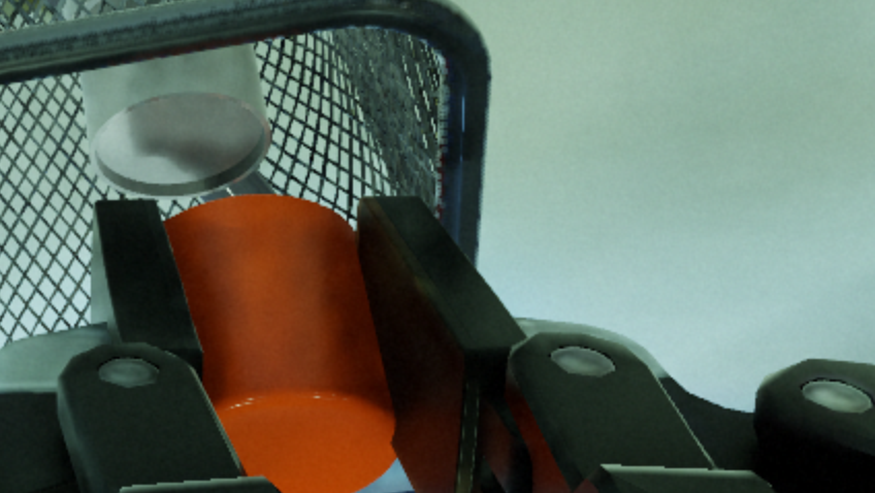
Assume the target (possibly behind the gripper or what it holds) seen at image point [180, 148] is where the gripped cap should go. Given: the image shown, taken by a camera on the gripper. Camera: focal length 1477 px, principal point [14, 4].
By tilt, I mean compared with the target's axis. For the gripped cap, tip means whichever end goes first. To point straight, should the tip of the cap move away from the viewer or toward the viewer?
toward
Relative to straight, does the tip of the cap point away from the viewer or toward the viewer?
away
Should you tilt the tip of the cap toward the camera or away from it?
toward
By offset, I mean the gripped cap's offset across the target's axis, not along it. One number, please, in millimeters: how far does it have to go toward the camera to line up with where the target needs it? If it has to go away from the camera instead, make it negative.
-3 mm
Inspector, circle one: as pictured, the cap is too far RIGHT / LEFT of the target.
Right
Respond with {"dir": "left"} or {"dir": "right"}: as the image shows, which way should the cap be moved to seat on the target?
{"dir": "left"}
